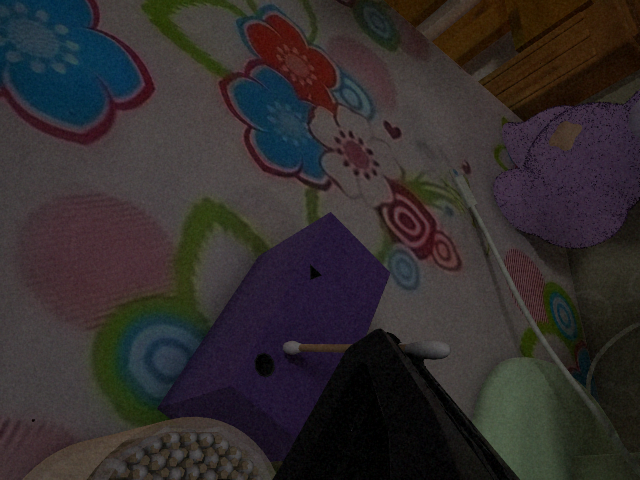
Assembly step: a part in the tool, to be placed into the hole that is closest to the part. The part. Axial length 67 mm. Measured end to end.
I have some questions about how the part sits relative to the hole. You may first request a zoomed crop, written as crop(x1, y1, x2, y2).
crop(240, 270, 360, 390)
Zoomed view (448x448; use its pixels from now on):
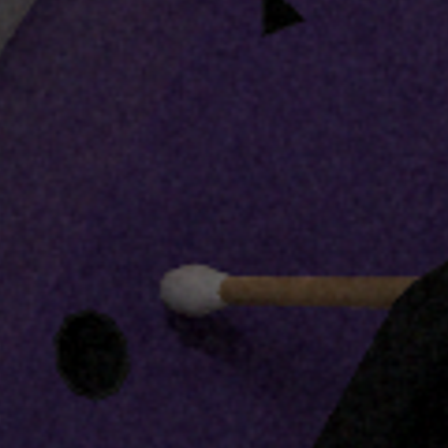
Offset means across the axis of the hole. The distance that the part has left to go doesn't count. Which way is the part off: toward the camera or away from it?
Away from the camera, 5.9 mm.
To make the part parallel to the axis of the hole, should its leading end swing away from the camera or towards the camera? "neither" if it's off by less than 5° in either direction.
towards
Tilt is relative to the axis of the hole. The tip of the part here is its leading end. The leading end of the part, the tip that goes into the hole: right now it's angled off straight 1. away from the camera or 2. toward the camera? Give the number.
1
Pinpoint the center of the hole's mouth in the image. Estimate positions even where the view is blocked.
(92, 354)
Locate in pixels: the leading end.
(169, 289)
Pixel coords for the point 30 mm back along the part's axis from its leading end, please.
(381, 293)
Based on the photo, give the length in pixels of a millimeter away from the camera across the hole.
10.0
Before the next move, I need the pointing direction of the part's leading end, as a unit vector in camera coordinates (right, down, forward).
[-0.56, 0.16, 0.81]
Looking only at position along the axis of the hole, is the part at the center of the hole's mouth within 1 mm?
no
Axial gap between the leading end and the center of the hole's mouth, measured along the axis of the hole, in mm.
4.9 mm
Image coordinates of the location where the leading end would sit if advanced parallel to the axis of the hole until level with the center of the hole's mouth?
(135, 301)
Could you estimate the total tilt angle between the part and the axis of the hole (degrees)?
14°
